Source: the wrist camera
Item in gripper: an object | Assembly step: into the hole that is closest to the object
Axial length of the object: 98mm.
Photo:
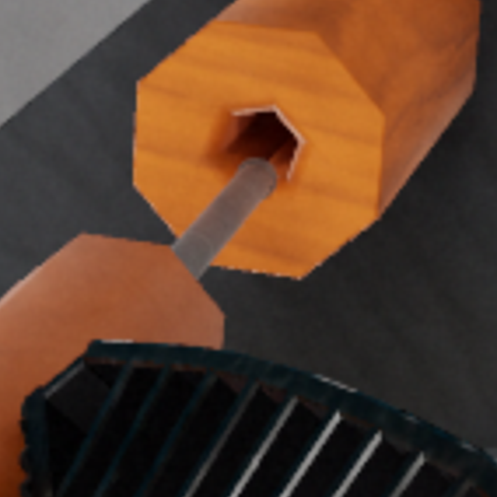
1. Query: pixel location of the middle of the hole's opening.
(256, 150)
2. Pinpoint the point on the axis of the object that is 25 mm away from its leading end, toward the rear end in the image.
(195, 250)
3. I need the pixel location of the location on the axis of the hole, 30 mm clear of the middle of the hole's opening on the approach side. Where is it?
(152, 258)
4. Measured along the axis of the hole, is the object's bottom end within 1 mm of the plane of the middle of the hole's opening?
no
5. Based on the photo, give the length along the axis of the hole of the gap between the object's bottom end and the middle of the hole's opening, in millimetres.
6.9
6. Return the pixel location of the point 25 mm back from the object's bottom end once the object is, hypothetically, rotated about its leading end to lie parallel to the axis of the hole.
(173, 267)
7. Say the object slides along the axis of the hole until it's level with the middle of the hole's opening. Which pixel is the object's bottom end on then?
(281, 151)
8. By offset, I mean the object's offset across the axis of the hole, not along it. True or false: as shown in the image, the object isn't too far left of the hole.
True
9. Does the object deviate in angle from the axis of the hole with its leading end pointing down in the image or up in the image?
down
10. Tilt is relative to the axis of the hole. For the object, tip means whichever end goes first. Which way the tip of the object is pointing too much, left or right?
It points too much to the left.
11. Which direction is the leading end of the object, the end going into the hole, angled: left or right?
left
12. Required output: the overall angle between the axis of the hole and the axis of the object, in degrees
5
